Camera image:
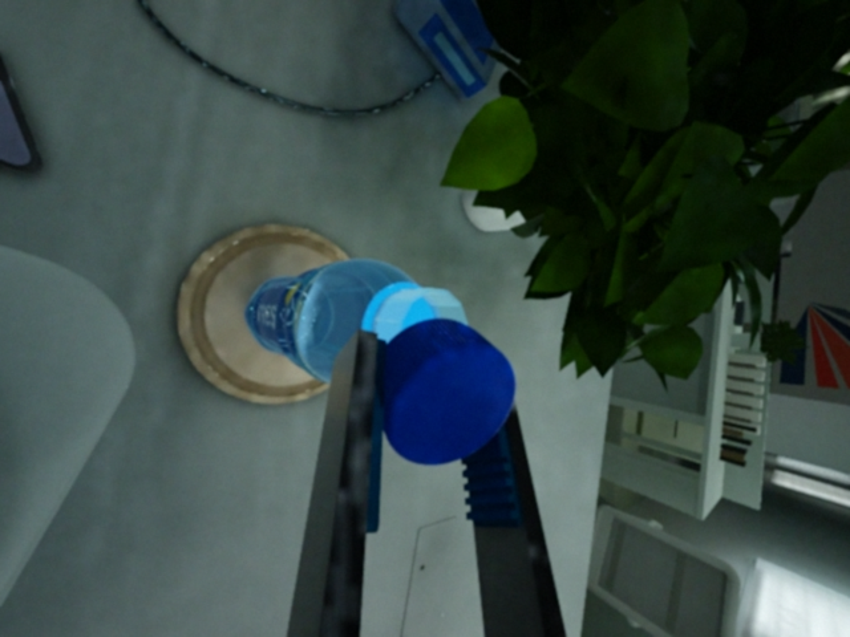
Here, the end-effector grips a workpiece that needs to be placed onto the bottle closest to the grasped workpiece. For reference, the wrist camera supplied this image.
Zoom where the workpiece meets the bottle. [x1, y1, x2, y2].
[260, 160, 590, 490]
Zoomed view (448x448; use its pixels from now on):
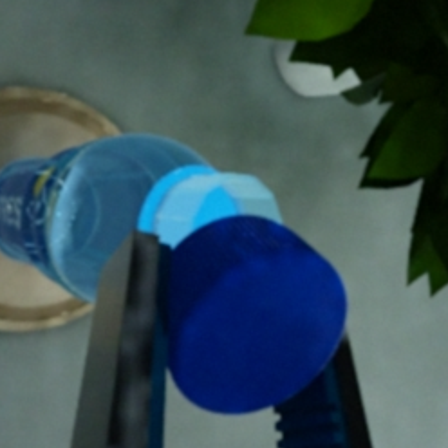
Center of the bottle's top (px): [238, 236]
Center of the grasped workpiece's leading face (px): [230, 289]
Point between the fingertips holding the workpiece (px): [224, 278]
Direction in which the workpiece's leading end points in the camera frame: [-0.37, -0.37, 0.85]
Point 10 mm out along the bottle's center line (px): [263, 240]
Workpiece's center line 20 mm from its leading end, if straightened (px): [291, 306]
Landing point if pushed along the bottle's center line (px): [206, 282]
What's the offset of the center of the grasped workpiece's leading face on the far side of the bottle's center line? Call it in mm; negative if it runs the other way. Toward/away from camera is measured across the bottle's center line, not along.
-8
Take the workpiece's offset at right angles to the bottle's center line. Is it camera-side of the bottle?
Yes.
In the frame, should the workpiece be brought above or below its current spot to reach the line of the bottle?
Above
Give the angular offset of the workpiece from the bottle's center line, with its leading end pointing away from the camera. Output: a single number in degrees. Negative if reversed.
11
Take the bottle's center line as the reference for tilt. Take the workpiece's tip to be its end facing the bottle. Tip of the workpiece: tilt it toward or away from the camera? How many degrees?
Toward, 11°
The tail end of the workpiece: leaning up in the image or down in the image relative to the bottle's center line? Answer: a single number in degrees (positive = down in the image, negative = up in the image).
22
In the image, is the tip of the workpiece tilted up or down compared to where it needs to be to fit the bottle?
up
